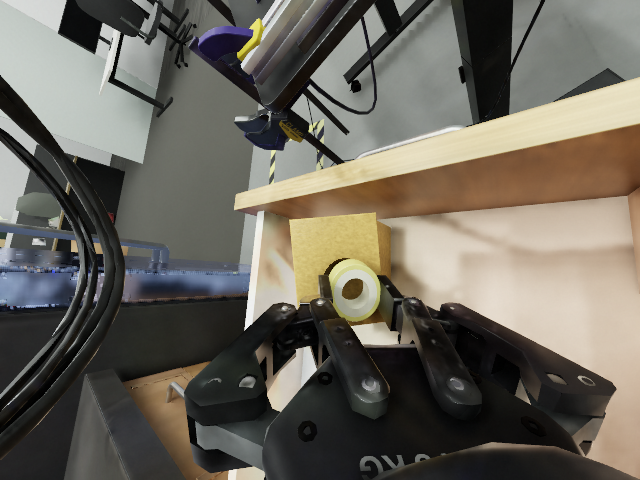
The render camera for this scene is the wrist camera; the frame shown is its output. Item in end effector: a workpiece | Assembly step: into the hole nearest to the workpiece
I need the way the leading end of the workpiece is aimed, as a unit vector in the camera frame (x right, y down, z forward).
[-0.06, -0.15, 0.99]
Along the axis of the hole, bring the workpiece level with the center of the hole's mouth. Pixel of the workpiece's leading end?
(349, 284)
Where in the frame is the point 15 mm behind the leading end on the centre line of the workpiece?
(355, 293)
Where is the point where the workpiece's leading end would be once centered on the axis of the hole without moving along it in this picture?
(347, 288)
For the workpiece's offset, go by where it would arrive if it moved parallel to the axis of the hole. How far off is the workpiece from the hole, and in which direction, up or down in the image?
1.6 mm up
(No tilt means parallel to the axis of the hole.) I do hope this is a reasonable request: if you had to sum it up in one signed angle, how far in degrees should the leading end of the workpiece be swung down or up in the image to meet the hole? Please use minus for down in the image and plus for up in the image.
-8°
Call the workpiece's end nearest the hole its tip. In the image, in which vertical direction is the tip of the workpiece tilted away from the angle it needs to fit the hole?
Up
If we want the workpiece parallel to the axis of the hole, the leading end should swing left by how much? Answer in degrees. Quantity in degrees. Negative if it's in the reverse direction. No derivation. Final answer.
1
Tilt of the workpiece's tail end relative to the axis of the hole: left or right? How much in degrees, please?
left, 1 deg
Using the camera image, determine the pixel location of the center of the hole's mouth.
(346, 286)
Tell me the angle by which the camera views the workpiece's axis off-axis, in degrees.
23 deg
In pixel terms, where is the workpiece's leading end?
(350, 285)
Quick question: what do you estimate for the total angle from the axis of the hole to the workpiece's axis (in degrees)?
8 deg
